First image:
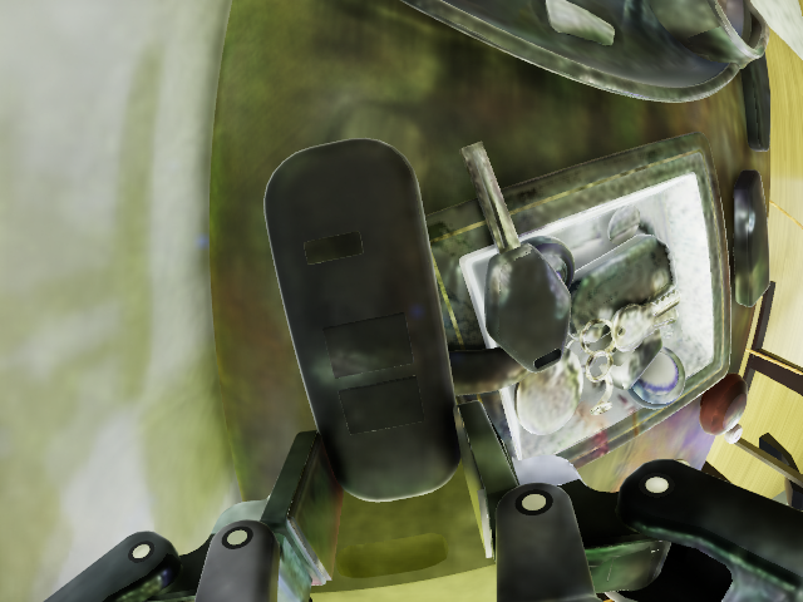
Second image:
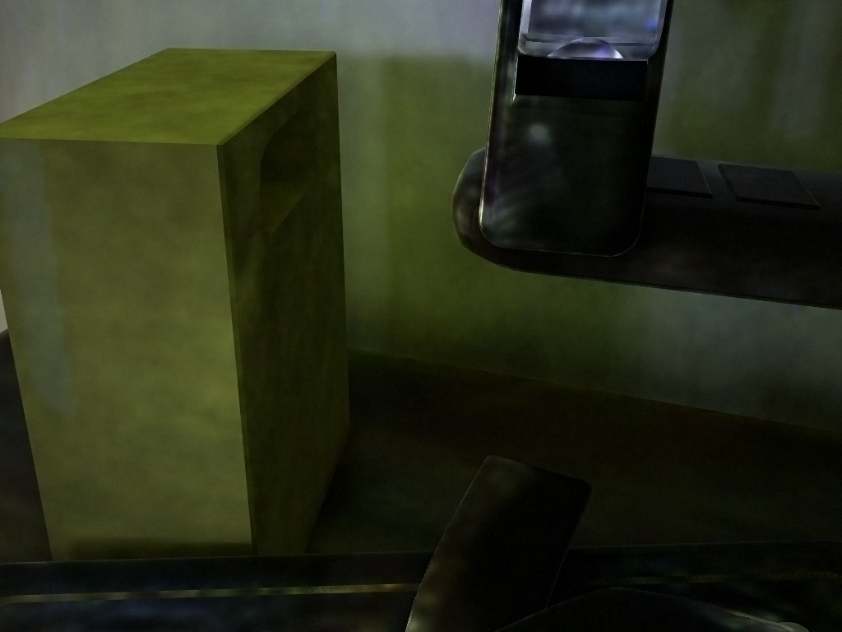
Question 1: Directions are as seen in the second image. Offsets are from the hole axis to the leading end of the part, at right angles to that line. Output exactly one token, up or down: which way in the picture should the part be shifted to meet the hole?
up
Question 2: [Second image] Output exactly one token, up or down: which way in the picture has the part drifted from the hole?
down
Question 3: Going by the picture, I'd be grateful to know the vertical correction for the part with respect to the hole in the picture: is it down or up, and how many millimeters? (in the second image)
Up, 4 mm
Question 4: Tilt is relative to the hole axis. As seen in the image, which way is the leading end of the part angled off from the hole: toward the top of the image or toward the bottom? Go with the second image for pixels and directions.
top
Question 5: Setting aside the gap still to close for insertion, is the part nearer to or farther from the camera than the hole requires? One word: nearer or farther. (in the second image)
nearer
